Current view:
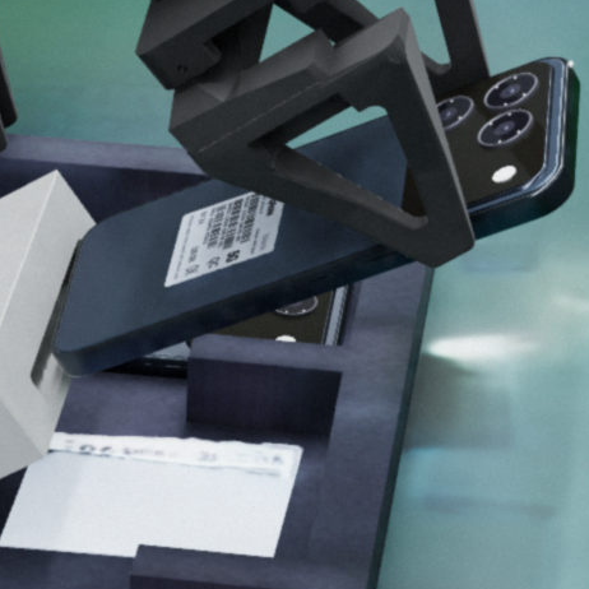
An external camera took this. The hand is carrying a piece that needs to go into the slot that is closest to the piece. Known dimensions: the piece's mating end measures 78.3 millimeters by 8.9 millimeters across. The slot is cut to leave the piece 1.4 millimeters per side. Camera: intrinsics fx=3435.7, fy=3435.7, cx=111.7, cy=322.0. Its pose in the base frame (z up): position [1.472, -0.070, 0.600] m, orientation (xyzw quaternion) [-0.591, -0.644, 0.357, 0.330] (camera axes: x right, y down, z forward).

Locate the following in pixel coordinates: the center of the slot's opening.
(65, 319)
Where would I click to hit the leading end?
(69, 304)
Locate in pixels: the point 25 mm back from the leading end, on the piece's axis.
(144, 276)
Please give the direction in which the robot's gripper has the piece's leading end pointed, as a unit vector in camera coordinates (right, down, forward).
[-0.88, 0.32, 0.35]
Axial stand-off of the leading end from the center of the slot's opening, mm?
3 mm
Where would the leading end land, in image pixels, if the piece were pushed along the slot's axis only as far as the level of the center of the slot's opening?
(60, 308)
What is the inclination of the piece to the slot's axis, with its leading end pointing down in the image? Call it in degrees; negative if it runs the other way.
-5
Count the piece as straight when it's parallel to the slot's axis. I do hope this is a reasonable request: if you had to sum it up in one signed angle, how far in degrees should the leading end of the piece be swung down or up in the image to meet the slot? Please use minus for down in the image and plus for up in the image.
-5°
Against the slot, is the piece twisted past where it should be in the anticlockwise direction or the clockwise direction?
anticlockwise
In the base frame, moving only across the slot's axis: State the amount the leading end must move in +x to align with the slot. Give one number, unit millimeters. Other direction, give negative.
2
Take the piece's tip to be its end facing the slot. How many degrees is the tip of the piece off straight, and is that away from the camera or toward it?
4°, toward the camera
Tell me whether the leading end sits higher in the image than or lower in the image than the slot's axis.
higher
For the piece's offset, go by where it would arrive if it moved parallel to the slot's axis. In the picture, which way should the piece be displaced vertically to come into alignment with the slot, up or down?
Down
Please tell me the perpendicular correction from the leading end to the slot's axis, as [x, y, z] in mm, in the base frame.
[1.9, 1.6, -2.6]
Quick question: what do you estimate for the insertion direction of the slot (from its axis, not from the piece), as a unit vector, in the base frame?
[-0.07, -0.82, -0.56]
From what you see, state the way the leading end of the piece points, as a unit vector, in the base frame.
[-0.05, -0.88, -0.46]
